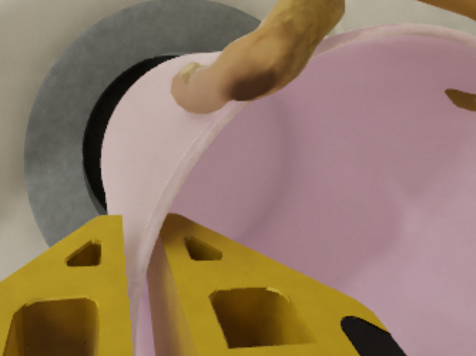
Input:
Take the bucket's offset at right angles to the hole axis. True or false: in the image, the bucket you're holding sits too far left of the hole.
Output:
False
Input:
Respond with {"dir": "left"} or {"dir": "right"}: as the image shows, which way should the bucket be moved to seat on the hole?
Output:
{"dir": "left"}
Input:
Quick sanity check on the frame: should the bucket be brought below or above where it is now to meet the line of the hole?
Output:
Below
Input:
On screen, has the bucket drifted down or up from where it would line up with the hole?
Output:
Up
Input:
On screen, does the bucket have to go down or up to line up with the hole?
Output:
Down
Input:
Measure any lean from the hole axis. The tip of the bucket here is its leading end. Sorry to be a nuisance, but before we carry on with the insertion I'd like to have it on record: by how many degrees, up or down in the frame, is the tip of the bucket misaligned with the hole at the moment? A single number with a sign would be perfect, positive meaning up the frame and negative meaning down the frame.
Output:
+9°
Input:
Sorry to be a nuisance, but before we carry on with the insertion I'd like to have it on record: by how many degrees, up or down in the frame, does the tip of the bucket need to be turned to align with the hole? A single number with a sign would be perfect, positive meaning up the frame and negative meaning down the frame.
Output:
-9°
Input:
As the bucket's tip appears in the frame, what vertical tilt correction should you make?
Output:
Tip tilted down
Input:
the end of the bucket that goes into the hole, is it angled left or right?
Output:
left
